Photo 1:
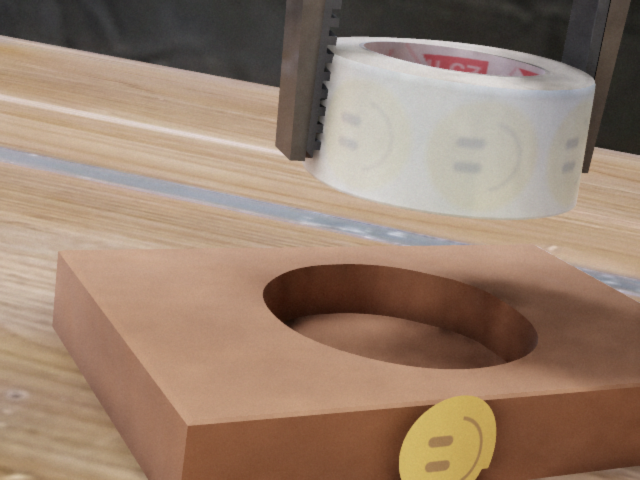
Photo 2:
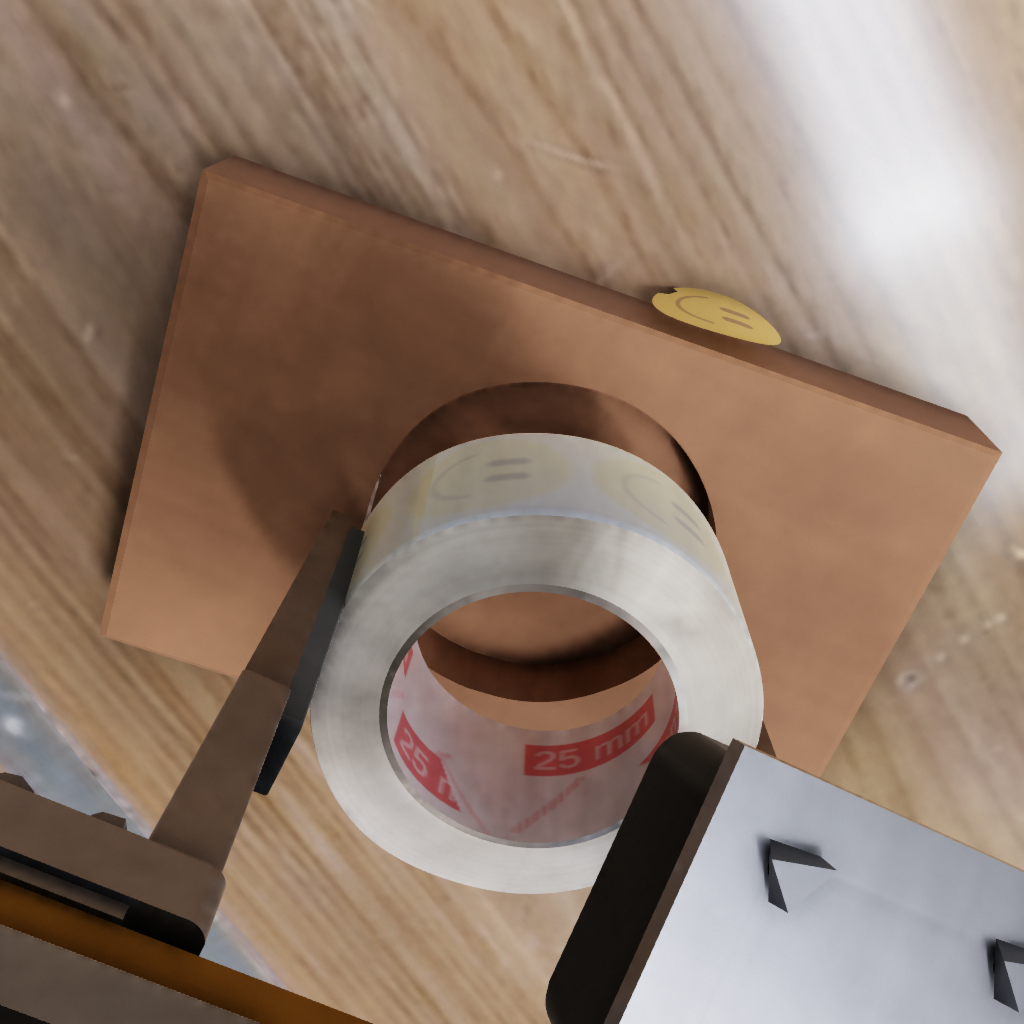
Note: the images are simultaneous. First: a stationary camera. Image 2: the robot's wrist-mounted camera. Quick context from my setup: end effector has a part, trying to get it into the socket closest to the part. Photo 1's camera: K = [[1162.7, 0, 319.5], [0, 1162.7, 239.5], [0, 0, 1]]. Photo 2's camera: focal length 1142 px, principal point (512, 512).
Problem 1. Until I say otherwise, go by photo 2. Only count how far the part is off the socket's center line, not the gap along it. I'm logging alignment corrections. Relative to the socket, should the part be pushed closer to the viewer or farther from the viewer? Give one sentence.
It should be pushed farther from the viewer.
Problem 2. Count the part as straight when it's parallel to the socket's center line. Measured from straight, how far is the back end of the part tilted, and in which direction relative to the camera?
2°, away from the camera
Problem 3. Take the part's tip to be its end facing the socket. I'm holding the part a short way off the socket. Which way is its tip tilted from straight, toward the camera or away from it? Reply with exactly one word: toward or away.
toward
